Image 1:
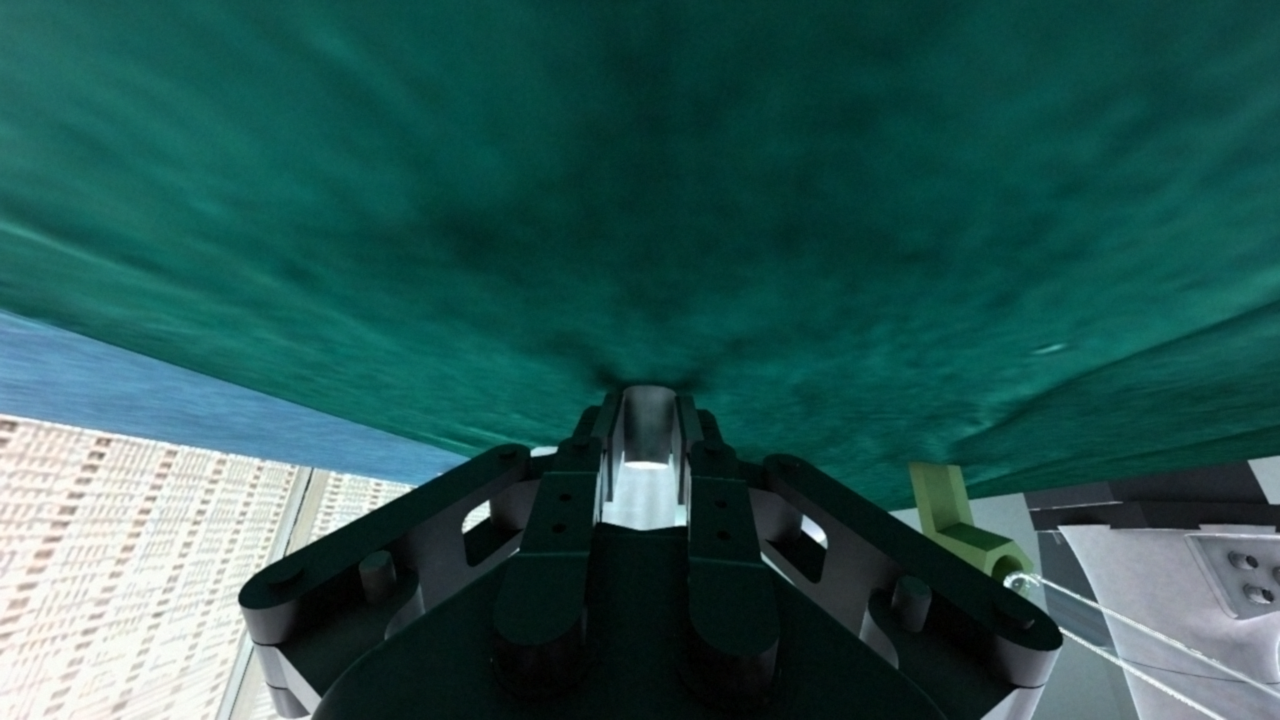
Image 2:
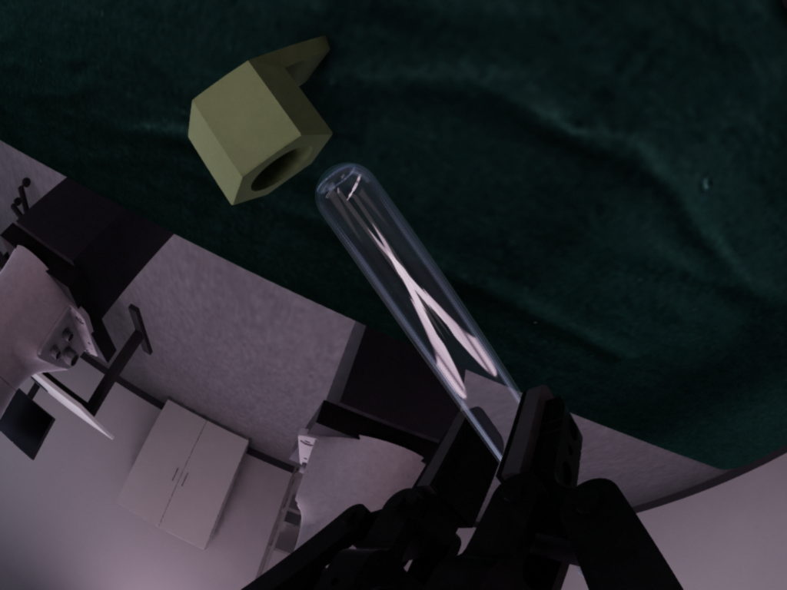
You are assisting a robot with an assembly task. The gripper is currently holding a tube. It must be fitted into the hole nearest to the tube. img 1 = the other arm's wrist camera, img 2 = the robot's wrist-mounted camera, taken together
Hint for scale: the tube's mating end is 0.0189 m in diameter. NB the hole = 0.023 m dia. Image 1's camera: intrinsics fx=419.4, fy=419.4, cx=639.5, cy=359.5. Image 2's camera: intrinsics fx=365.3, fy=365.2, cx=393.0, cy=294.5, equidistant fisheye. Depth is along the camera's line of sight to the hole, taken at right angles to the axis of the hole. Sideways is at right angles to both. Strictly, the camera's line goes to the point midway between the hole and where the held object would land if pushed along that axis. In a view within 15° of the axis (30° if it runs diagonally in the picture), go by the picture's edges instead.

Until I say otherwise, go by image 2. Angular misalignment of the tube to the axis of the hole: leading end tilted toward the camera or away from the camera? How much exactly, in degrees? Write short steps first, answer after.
Leading end at (329, 169)
50 mm back along its center line: (428, 308)
If it were straight, that would be at (425, 306)
The difference has a component of 4.1 px toward the camera
At about 0.88 px/mm, that's 4.1 / 0.88 = 4.7 mm
Its back end leans asin(4.7 / 50) = 5° that way, so its leading end points away from the camera
So: away, 5 degrees
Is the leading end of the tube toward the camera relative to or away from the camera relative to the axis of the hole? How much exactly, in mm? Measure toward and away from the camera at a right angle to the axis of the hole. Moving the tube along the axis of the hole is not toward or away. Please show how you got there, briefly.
Image 2: leading end at (329, 169), hole at (281, 168)
Image 1: leading end at (1009, 581), hole at (1007, 576)
Let g be the gap along the axis, d the offset away from image 2's camera, and s the offset to the right in image 2
s ≈ 11.7 mm
In image 2 it looks 8.3 mm out along the axis: 0.96 g + 0.28 d - 0.01 s = 8.3
In image 1 it looks 2.3 mm across the axis (down is positive): -0.93 d - 0.36 s = 2.3
Solving: g = 10.8 mm, d = -7.0 mm
So: toward, 7.0 mm
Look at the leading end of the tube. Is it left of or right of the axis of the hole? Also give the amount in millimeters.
right, 11.7 mm
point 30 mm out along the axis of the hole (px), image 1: (1075, 604)
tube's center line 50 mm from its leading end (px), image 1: (1140, 649)
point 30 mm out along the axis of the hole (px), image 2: (335, 245)
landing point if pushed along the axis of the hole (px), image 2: (309, 141)
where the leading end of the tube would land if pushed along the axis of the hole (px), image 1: (988, 572)
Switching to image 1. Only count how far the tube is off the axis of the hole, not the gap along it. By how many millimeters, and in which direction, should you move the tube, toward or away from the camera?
13.4 mm away from the camera
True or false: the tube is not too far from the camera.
True
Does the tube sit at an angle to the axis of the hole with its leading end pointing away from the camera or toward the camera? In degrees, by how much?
away, 2 degrees
